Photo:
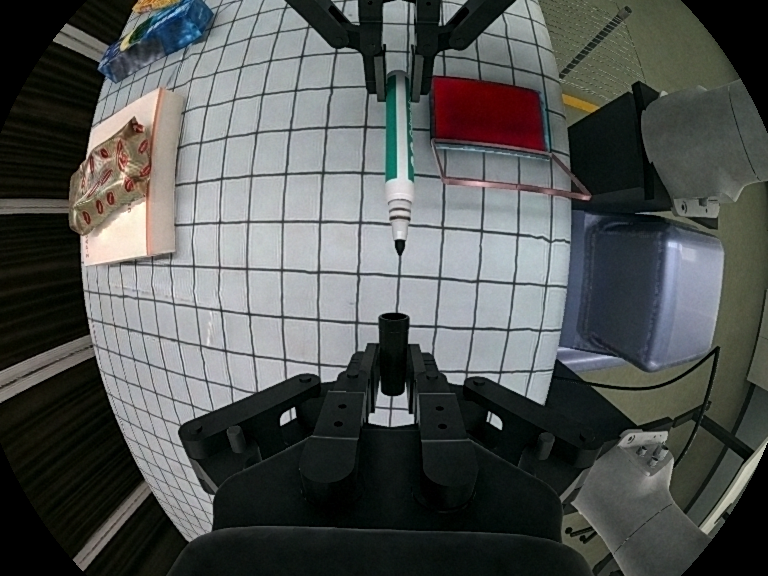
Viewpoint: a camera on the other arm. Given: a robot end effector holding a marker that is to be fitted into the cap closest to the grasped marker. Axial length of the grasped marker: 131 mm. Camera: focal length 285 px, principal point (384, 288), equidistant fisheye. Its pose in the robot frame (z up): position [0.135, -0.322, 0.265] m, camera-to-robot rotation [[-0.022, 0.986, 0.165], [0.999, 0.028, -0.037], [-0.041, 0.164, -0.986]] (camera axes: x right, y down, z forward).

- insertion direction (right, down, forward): [0.00, 0.98, 0.18]
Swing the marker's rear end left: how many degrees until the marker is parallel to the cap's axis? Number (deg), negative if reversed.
0
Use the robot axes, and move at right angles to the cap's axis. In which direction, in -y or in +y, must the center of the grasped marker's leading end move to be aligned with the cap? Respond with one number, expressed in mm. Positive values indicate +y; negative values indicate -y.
-2.7
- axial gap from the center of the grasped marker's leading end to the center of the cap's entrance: 30.3 mm
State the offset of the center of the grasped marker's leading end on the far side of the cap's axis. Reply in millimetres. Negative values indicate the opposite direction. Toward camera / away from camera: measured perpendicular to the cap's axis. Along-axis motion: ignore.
7.9
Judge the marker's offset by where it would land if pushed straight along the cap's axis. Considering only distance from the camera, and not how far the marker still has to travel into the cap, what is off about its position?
It is too far from the camera
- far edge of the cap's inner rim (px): (394, 313)
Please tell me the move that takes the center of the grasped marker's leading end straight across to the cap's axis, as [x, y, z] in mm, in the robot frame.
[0.1, -2.7, 7.8]
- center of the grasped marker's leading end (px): (399, 255)
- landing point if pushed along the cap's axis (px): (399, 312)
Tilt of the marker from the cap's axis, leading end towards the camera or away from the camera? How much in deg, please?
16° towards
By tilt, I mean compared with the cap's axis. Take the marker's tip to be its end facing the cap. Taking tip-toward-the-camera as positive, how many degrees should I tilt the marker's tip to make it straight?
-16 degrees
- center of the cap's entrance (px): (393, 316)
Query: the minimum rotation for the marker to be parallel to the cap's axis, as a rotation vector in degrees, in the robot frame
[0, 16, 0]
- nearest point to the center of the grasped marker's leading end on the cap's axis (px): (394, 256)
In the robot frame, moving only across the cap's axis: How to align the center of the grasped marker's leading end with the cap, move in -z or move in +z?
+z
